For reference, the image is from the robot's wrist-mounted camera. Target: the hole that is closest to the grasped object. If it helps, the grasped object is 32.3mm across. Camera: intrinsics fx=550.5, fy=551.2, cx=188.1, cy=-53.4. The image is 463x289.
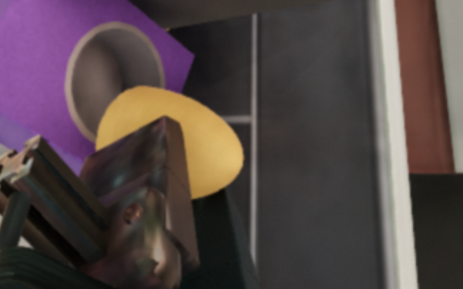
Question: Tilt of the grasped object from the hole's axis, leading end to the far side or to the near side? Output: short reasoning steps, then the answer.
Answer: If it were straight, the grasped object would be seen about 39° from end-on
It's seen about 37° from end-on
Its rear end leans 39 - 37 = 2° to the near side, so its leading end points to the far side
=> far side
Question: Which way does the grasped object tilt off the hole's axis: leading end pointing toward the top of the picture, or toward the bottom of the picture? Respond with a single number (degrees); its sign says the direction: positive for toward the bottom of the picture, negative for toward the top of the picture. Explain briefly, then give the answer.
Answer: Leading end at (139, 139)
30 mm back along its center line: (204, 153)
If it were straight, that would be at (207, 141)
The difference has a component of 11.8 px toward the bottom of the picture
At about 3.86 px/mm, that's 11.8 / 3.86 = 3.1 mm
Its rear end leans asin(3.1 / 30) = 6° that way, so its leading end points toward the top of the picture
=> -6
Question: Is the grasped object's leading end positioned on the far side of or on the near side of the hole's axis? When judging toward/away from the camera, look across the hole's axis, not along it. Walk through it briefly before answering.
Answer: Leading end at (139, 139), hole at (118, 83)
Gap along the axis ≈ 3.4 mm
Pushed straight in, it lands at (132, 139)
Its miss has a component of 14.0 px to the far side
Scale that way ≈ 2.5 px/mm
Offset = 14.0 / 2.5 = 5.6 mm
=> far side
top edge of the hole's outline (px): (119, 28)
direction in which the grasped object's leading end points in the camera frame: [-0.66, 0.13, 0.74]
